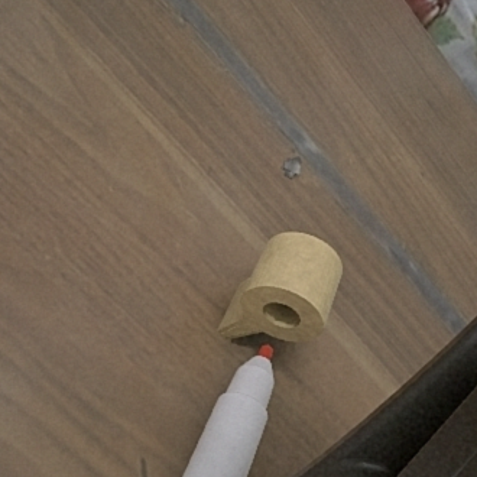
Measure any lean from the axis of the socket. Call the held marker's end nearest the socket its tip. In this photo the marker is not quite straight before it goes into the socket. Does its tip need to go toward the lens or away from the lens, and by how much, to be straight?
Toward the lens, 9°

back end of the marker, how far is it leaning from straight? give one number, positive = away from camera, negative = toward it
-9°

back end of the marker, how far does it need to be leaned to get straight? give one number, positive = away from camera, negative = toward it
+9°

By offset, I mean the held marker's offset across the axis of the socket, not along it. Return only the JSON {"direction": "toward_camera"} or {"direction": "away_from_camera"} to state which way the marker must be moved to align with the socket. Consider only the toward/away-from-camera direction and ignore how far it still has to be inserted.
{"direction": "toward_camera"}

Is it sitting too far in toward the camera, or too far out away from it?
Too far out away from it
